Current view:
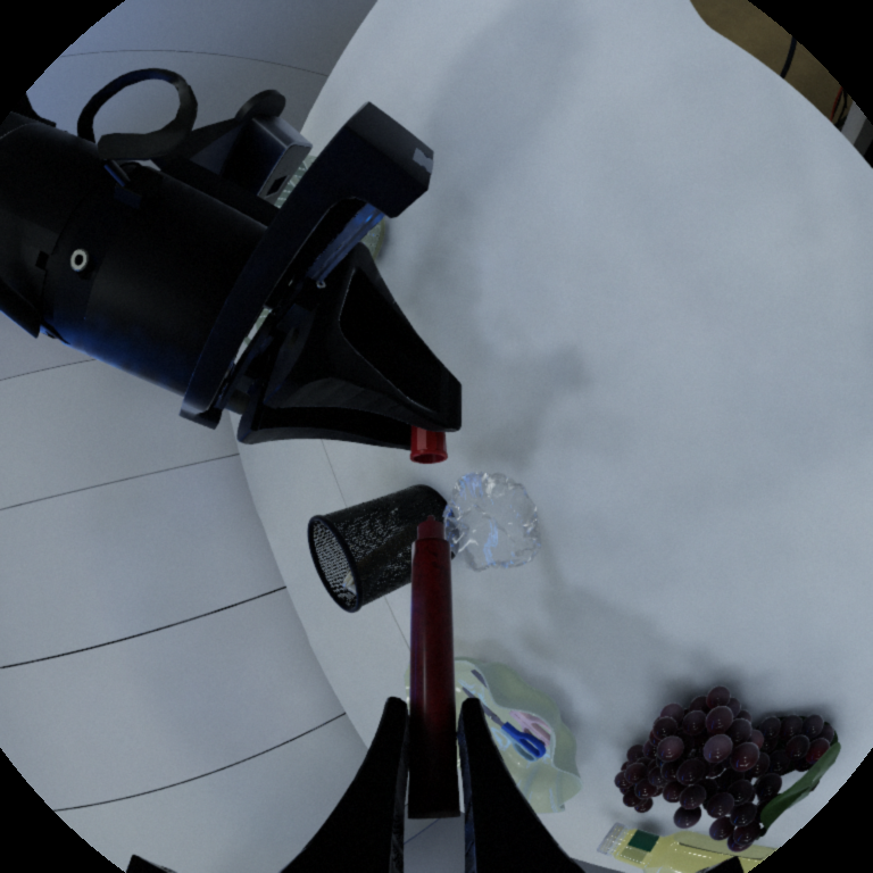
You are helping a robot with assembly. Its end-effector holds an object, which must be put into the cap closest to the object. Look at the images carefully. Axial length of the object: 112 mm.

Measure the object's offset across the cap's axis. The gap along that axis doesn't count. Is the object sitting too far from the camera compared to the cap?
Yes

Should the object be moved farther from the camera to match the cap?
No

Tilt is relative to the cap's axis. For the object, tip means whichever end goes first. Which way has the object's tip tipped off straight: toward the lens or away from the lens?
Away from the lens, by 22°.

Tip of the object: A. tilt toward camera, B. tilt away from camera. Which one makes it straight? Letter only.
A
